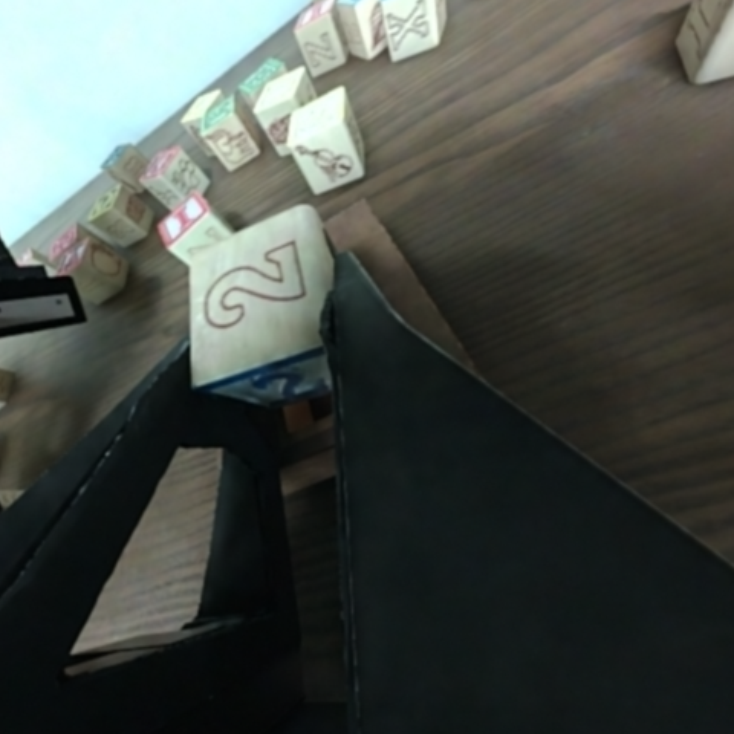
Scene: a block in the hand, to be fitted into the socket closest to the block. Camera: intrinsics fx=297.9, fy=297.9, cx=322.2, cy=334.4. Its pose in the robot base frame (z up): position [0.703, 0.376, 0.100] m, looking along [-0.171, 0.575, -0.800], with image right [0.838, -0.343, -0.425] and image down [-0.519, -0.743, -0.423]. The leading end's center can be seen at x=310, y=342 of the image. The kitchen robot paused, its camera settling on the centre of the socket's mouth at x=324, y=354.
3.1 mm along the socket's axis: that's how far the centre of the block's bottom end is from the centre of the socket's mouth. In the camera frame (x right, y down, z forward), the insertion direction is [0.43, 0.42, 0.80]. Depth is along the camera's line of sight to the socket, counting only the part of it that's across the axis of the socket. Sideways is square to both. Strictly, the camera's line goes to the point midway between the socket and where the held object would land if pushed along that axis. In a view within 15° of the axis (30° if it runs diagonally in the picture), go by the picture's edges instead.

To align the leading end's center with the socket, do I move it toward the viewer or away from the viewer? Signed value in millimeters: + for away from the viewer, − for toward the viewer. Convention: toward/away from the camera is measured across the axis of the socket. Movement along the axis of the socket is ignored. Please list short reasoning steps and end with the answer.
Leading end at x=310, y=342, socket at x=324, y=354
Gap along the axis ≈ 3.1 mm
Pushed straight in, it lands at x=315, y=346
Its miss has a component of 12.2 px away from the viewer
Scale that way ≈ 2.97 px/mm
Offset = 12.2 / 2.97 = 4.1 mm
So: -4.1

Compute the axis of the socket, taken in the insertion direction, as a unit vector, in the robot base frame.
[0.00, 0.00, -1.00]

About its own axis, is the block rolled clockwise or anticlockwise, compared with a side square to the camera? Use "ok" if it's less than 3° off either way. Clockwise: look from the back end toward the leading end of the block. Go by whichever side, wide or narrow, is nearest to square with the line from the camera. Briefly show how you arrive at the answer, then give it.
Across its leading end, its midline runs from x=263, y=357 to x=361, y=325
Square to the camera, that would run from x=274, y=382 to x=345, y=302
So it's rolled about 34° clockwise
So: clockwise

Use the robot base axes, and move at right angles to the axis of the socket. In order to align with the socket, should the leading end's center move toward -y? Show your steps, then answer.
Move toward the bottom of the picture ≈ 0.0 mm, along [-0.93, -0.36, 0.00]
Move away from the viewer ≈ -4.1 mm, along [-0.36, 0.93, 0.00]
y: 0.0 × -0.36 + -4.1 × 0.93 = -3.8 mm
So: yes

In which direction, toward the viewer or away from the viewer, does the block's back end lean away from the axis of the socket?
toward

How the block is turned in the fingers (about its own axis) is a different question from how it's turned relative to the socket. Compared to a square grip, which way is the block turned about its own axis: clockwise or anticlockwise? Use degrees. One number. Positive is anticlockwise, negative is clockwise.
0

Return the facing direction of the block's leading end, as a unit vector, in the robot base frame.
[-0.05, 0.14, -0.99]

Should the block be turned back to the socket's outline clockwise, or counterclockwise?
counterclockwise

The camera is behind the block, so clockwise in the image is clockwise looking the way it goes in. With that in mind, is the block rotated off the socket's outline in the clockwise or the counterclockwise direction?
It's rotated off in the clockwise direction.

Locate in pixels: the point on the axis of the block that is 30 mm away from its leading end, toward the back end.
x=250, y=289

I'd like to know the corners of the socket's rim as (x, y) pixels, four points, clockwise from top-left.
x=267, y=334, x=356, y=285, x=403, y=381, x=288, y=434

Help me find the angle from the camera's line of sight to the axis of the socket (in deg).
34°

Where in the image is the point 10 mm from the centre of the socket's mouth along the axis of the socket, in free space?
x=307, y=339

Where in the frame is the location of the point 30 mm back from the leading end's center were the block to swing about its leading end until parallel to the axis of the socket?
x=238, y=278

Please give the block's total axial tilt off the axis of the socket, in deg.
9°
